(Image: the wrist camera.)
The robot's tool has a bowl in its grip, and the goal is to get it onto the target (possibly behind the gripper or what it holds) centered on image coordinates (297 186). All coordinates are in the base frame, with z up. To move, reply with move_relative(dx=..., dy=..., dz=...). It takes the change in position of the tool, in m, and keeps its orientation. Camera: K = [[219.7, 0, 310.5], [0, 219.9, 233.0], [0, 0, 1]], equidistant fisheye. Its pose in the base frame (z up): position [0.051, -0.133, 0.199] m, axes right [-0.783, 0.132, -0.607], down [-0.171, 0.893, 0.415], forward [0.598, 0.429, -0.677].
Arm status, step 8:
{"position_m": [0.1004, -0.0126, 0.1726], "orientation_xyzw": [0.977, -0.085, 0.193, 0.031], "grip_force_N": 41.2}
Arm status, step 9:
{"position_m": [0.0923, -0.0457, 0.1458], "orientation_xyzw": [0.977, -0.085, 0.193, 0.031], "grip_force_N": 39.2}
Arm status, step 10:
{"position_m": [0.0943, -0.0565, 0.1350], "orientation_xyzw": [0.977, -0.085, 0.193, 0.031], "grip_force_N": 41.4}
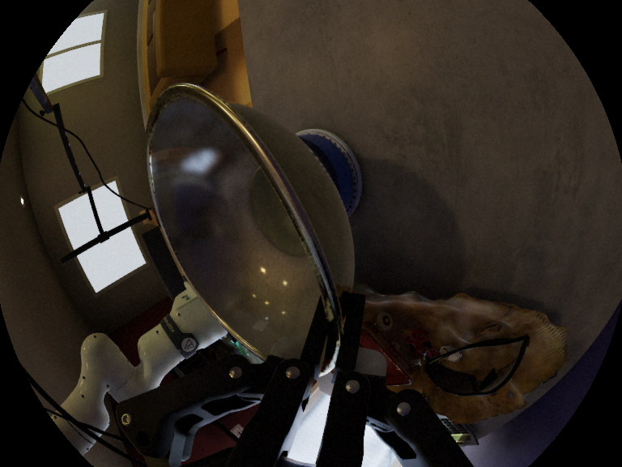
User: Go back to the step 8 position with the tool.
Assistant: move_relative(dx=0.0061, dy=0.0439, dz=0.0376)
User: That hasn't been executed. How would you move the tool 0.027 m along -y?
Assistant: move_relative(dx=0.0000, dy=-0.0270, dz=0.0000)
